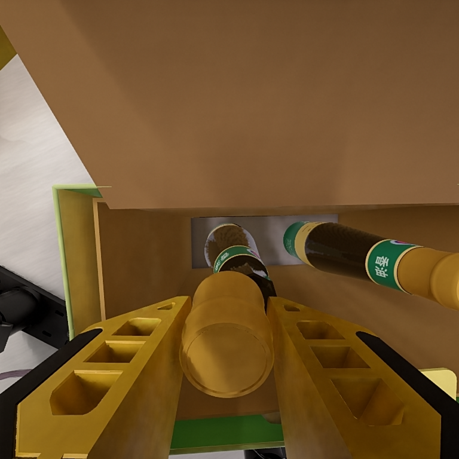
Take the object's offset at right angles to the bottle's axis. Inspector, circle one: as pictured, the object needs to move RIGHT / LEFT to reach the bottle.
Right
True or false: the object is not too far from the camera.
True
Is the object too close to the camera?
Yes.
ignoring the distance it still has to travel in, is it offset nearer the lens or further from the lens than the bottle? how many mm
nearer the lens, 3.8 mm
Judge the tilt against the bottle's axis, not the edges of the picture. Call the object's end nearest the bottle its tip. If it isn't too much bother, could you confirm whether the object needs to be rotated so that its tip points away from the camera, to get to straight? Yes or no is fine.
Yes
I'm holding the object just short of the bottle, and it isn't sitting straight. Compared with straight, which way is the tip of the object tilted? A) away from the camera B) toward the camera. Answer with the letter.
B
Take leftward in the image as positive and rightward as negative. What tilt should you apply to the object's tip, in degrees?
7°
